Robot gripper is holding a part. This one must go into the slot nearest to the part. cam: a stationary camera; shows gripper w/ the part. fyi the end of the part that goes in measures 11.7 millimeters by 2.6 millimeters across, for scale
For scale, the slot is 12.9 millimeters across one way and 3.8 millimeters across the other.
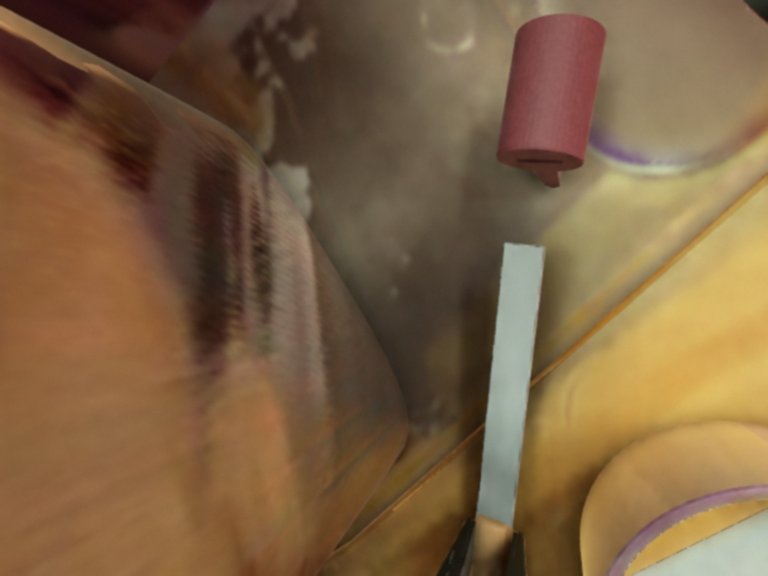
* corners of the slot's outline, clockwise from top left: (515, 158), (561, 160), (562, 163), (517, 162)
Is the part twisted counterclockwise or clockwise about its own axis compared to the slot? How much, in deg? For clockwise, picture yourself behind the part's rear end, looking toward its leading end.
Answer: 2° counterclockwise
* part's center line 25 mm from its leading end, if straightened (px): (510, 329)
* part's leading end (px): (524, 244)
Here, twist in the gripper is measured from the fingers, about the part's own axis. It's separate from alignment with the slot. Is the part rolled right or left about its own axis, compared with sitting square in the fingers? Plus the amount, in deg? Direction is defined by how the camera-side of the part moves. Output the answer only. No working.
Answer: 8° left
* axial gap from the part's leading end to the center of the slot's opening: 25 mm
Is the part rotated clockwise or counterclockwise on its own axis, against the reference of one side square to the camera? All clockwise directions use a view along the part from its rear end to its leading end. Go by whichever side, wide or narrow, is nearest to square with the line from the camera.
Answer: counterclockwise
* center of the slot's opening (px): (538, 161)
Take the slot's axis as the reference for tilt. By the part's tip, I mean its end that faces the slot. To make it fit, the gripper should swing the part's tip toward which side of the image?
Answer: Right
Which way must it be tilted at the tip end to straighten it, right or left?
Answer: right
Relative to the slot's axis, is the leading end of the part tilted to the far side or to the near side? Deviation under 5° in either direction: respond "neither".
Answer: near side
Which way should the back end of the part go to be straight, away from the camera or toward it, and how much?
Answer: Toward the camera, 9 degrees.
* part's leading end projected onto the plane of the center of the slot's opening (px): (538, 159)
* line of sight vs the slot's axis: 76°
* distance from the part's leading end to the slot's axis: 2 mm
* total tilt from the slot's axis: 9°
